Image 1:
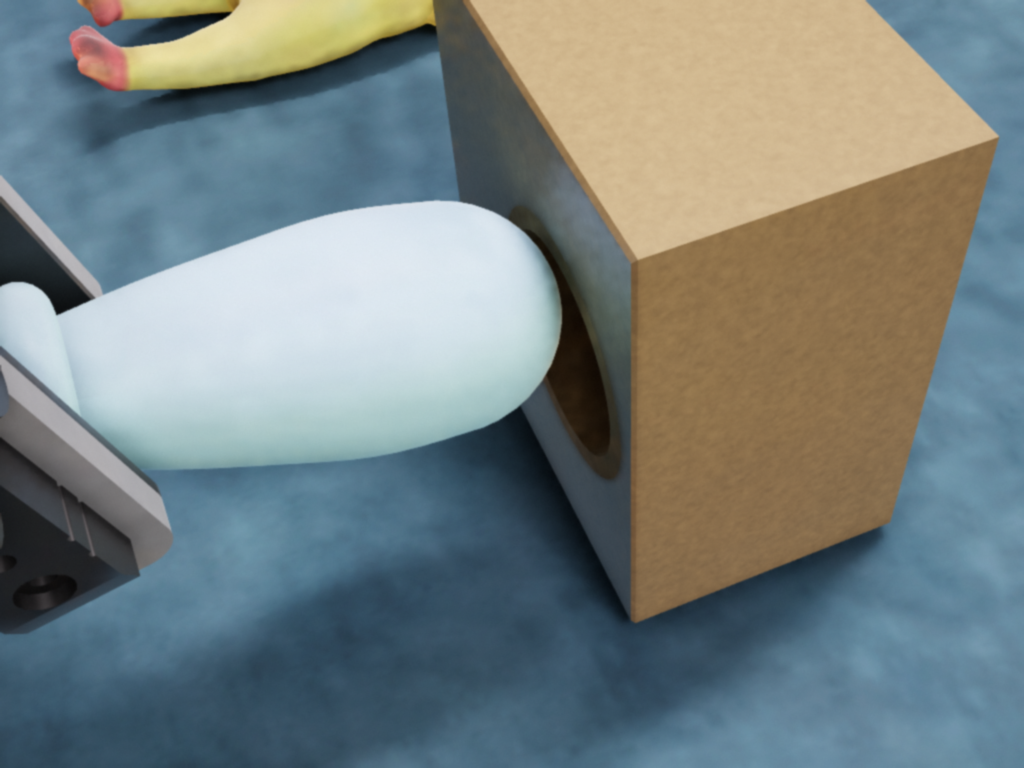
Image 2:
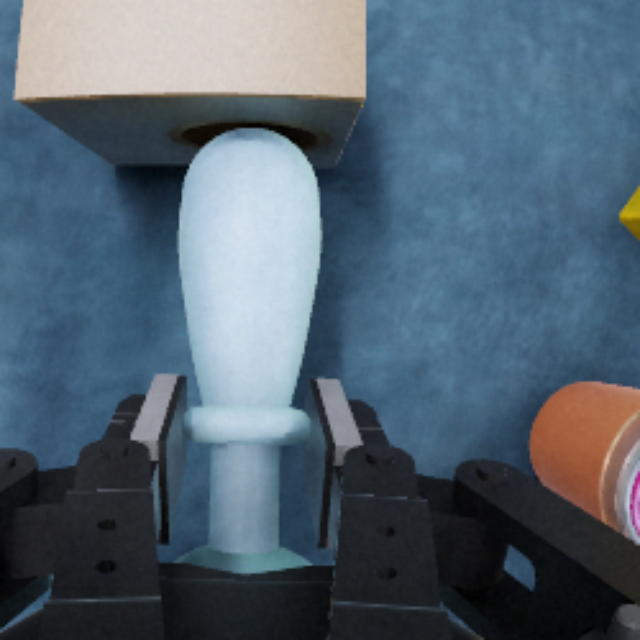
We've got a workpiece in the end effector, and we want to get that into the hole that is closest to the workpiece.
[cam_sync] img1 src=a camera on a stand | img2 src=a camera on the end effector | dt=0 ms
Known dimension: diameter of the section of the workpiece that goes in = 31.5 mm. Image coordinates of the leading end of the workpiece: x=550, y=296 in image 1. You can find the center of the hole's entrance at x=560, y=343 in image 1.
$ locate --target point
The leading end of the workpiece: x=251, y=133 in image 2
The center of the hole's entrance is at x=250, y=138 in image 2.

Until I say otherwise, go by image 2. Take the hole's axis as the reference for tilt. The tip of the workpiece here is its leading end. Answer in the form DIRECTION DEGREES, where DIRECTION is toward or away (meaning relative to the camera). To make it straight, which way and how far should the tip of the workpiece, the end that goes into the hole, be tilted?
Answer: toward 12
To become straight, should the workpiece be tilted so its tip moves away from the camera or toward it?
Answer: It should be tilted so its tip moves toward the camera.
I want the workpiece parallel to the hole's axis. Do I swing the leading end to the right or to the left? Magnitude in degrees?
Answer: Right, 1 deg
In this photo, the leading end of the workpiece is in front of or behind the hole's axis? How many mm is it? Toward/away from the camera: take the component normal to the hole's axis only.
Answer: In front, 11.8 mm
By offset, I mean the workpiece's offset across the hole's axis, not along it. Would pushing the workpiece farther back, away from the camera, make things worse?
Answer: No
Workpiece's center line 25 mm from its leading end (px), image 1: x=374, y=332
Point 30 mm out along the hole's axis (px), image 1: x=361, y=413
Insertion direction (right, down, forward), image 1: [0.93, -0.33, 0.18]
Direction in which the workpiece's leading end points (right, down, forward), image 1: [0.91, -0.21, 0.35]
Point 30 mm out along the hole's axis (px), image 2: x=246, y=257
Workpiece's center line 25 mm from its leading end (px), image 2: x=249, y=236
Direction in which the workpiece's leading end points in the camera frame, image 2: [0.02, -0.99, 0.11]
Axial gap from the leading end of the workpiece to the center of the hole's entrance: 1.5 mm
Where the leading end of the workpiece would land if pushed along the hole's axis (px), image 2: x=251, y=127
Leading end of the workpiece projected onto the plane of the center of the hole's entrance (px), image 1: x=560, y=292
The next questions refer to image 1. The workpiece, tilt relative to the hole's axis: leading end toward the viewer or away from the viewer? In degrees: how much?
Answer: Away, 10 deg
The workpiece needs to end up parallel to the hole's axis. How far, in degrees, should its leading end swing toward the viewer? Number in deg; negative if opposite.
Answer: +10
